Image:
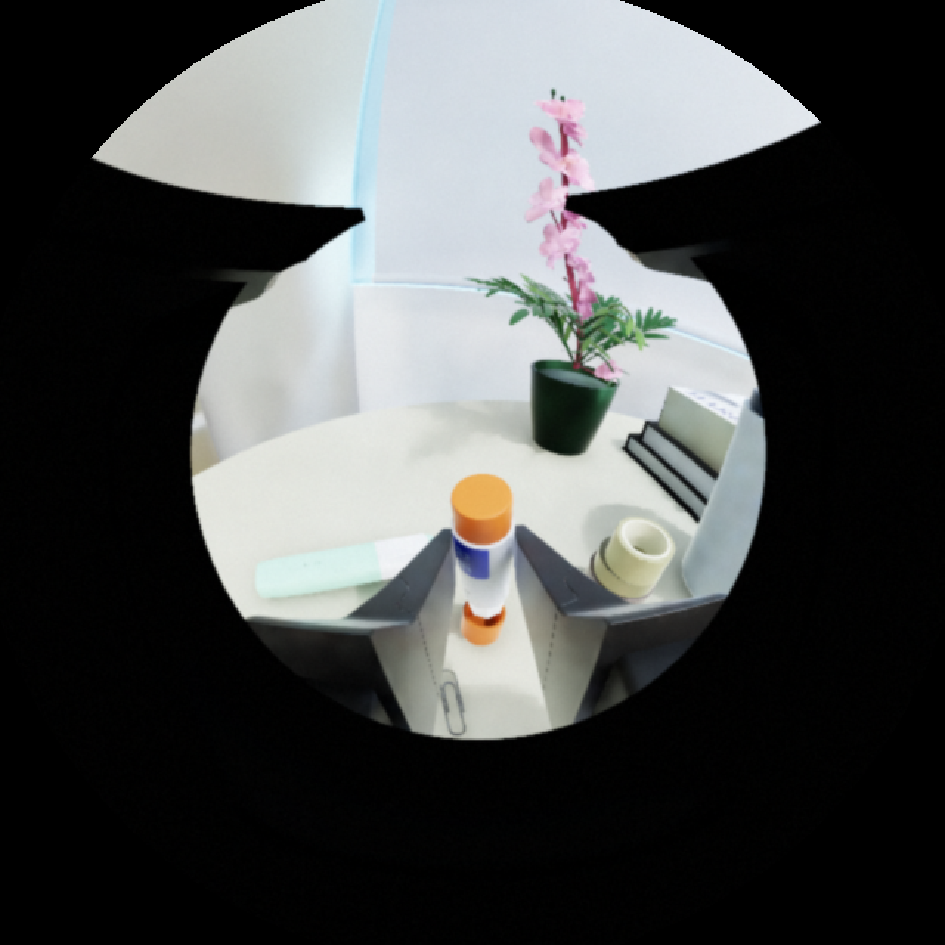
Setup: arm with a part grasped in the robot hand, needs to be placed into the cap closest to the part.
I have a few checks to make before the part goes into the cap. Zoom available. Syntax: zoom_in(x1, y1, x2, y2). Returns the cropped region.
zoom_in(370, 480, 550, 660)
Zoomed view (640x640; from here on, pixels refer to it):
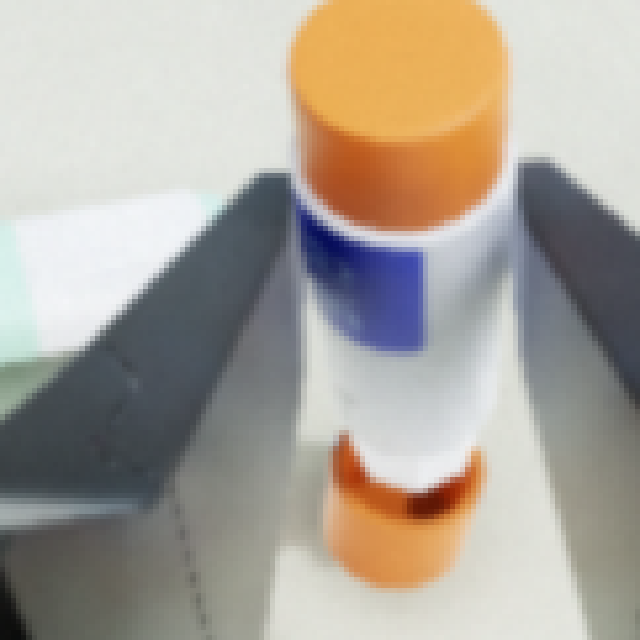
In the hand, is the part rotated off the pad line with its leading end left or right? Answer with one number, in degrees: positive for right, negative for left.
0
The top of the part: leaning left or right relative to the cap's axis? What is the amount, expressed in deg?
left, 5°
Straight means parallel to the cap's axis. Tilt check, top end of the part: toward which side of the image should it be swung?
Right
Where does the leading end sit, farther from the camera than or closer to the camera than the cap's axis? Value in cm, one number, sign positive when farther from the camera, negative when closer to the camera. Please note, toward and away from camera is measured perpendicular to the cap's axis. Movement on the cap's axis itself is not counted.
-0.02
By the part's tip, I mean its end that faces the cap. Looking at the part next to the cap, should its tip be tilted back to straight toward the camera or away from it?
Its tip should be tilted back toward the camera.
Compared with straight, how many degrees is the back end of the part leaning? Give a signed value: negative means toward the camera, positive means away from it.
-13°
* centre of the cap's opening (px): (408, 466)
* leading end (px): (414, 435)
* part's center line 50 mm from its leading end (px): (406, 237)
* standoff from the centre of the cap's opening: 0.80 cm
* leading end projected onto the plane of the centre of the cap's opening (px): (407, 467)
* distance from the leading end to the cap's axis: 0.02 cm
